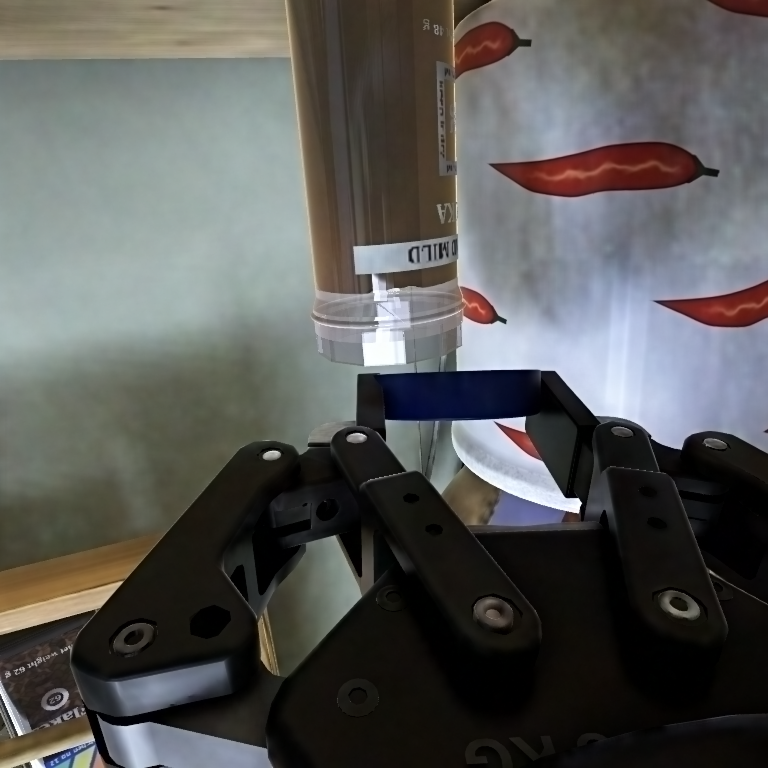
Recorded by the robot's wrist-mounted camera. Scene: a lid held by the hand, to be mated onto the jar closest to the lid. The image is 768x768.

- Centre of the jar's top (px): [390, 344]
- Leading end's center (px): [454, 372]
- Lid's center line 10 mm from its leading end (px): [455, 405]
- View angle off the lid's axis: 89°
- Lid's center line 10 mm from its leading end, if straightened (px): [455, 403]
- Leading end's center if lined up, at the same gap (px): [392, 371]
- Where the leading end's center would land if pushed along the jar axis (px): [453, 344]

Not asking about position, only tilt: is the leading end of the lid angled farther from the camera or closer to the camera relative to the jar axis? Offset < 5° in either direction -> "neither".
Farther

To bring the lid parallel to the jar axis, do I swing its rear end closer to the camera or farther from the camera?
Farther

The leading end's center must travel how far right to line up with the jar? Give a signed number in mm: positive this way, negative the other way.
-19.1

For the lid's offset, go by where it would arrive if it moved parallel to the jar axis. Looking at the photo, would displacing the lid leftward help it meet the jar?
Yes

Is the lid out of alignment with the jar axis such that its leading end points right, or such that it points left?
Right

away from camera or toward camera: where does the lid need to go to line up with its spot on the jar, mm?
away from camera, 5.0 mm

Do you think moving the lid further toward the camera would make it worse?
Yes
